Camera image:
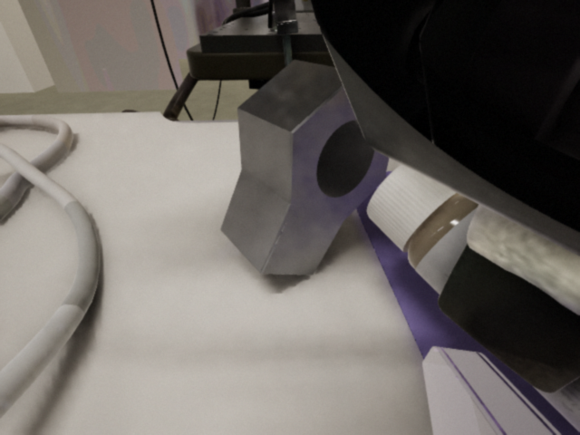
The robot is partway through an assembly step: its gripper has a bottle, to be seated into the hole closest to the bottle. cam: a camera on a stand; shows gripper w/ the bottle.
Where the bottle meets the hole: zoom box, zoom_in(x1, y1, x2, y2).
zoom_in(270, 30, 520, 280)
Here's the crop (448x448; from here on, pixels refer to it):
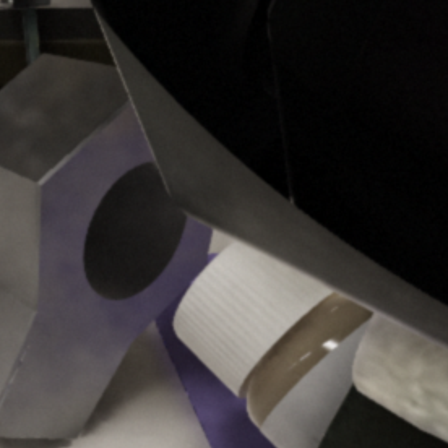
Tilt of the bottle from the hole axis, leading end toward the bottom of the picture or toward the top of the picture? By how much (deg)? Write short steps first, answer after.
Leading end at (224, 281)
10 mm back along its center line: (277, 326)
If it were straight, that would be at (285, 310)
The difference has a component of 18.2 px toward the bottom of the picture
At about 7.5 px/mm, that's 18.2 / 7.5 = 2.4 mm
Its rear end leans asin(2.4 / 10) = 14° that way, so its leading end points toward the top of the picture
So: Up, 14°
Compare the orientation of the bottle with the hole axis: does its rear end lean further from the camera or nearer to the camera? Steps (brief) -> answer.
If it were straight, the bottle would be seen about 61° from end-on
It's seen about 71° from end-on
Its rear end leans 71 - 61 = 10° further from the camera, so its leading end points nearer to the camera
So: Further
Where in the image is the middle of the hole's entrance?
(138, 234)
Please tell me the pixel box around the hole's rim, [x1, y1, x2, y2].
[83, 161, 187, 300]
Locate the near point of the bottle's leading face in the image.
(197, 272)
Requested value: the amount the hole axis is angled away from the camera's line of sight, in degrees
52°
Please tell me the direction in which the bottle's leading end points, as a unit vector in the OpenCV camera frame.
[-0.57, -0.67, 0.48]
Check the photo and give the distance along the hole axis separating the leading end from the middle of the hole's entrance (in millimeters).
19.7 mm
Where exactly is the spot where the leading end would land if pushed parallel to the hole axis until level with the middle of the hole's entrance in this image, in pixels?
(130, 236)
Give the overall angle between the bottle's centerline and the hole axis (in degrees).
17°
